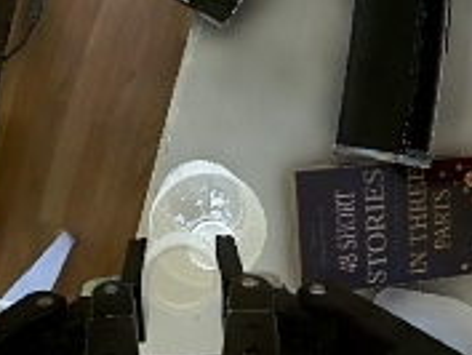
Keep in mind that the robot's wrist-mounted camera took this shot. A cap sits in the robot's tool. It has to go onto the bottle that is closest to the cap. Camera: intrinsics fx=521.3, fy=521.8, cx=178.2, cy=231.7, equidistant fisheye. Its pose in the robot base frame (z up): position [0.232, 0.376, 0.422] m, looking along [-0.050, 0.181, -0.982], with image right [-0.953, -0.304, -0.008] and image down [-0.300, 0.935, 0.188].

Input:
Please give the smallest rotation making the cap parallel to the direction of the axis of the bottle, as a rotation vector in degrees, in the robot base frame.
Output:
[4, 2, 0]
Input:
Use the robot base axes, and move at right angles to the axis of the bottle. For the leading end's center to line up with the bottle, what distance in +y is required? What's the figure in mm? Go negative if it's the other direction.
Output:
-1.4
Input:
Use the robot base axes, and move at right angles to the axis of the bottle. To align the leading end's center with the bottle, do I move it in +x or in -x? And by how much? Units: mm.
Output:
14.1 mm -x
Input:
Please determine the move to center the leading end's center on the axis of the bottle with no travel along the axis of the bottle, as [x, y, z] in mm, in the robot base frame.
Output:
[-14.1, -1.4, 0.0]
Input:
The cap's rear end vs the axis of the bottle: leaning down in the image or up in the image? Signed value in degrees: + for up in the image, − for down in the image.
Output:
-4
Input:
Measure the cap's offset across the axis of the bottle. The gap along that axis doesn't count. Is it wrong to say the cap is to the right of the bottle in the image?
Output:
Yes
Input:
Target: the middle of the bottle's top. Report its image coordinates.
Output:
[212, 247]
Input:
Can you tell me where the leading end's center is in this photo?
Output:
[181, 268]
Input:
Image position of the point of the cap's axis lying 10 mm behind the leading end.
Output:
[182, 278]
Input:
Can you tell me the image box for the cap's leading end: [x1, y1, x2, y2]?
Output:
[143, 231, 220, 304]
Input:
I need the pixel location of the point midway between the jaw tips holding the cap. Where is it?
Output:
[181, 262]
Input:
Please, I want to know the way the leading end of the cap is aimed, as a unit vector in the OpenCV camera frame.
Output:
[0.00, -0.26, 0.97]
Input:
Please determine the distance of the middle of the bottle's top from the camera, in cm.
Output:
23.7 cm
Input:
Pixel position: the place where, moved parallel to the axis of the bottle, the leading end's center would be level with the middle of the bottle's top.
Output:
[182, 240]
